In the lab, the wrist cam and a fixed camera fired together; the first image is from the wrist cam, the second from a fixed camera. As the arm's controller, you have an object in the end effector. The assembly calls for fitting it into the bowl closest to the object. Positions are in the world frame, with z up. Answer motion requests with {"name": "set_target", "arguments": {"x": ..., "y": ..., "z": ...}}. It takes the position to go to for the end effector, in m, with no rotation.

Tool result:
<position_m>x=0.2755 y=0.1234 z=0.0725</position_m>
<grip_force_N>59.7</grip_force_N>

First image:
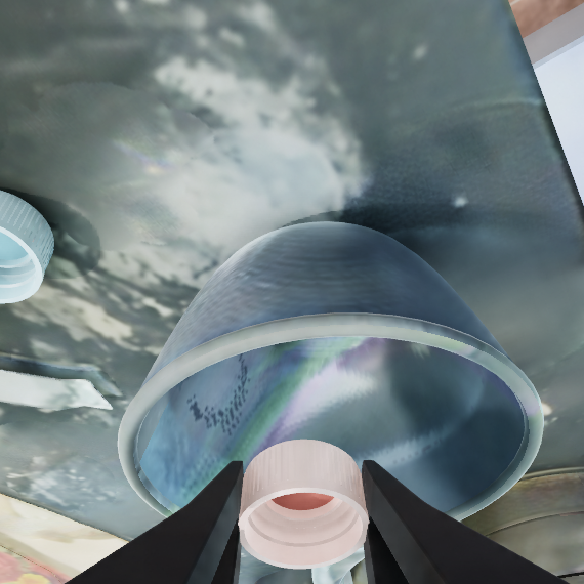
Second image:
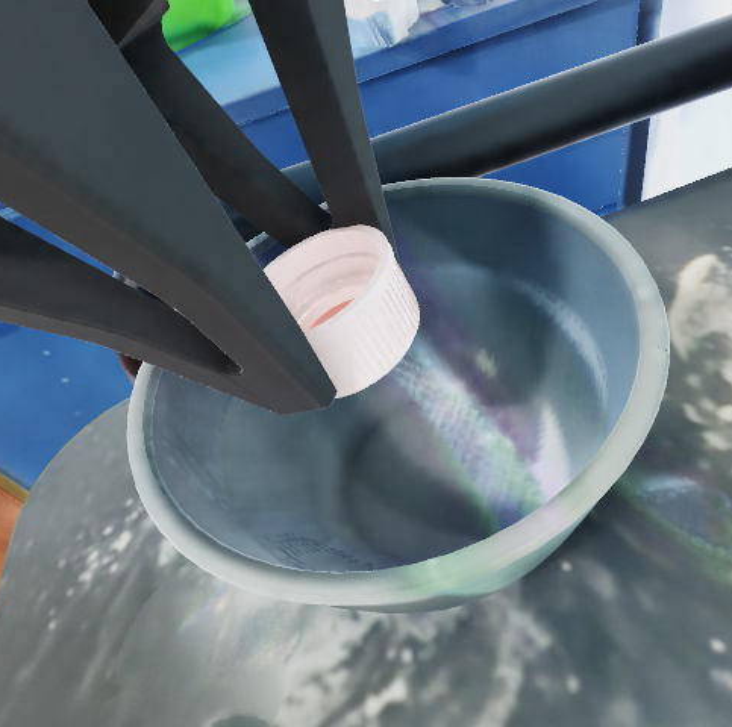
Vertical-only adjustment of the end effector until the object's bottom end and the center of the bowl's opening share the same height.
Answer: {"name": "set_target", "arguments": {"x": 0.2755, "y": 0.1234, "z": 0.0696}}

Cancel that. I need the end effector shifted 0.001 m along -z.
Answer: {"name": "set_target", "arguments": {"x": 0.2755, "y": 0.1234, "z": 0.0715}}

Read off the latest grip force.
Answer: 59.7 N
